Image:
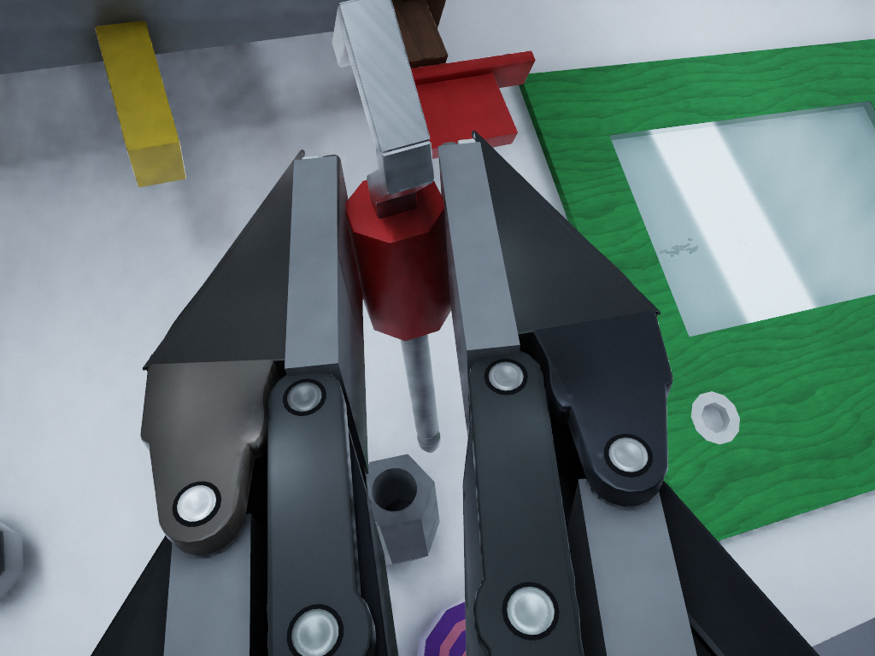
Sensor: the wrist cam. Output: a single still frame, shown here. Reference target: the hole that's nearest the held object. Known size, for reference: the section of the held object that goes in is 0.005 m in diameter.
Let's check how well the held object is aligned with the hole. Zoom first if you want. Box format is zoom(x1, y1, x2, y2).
zoom(360, 350, 570, 560)
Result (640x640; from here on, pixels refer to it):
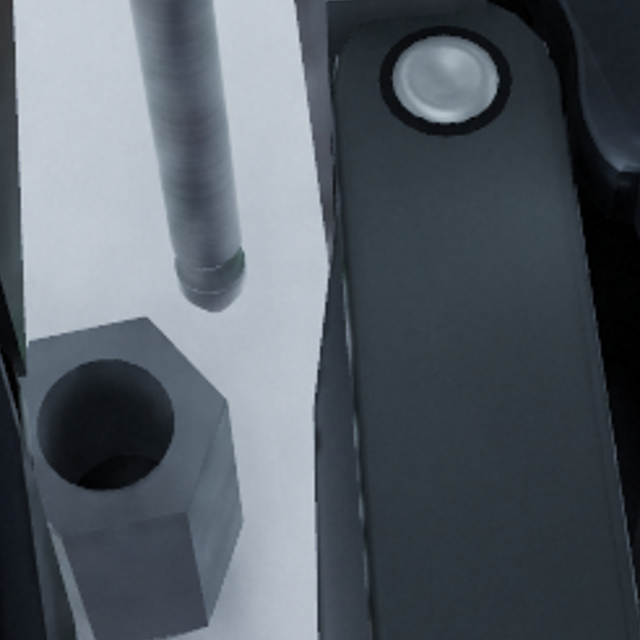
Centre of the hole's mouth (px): (105,423)
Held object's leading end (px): (215,301)
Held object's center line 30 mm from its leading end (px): (181,69)
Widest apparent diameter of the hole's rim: 140 px
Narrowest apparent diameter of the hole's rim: 130 px
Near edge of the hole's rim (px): (116,489)
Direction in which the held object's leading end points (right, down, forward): [0.06, 0.61, 0.79]
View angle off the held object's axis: 29 degrees
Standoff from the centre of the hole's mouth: 0.0110 m
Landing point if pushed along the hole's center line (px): (223,360)
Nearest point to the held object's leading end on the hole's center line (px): (91,366)
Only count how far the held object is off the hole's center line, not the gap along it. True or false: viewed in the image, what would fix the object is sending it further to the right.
False
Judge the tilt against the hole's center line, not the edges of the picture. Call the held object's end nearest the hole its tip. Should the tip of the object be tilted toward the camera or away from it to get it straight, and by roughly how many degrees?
Away from the camera, 4°
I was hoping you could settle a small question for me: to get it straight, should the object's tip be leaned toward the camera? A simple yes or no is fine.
No
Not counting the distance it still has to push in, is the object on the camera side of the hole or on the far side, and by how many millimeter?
On the far side, 3.1 mm.
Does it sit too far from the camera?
Yes.
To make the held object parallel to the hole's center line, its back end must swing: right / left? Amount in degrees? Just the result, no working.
0 degrees
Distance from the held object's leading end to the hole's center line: 0.0102 m
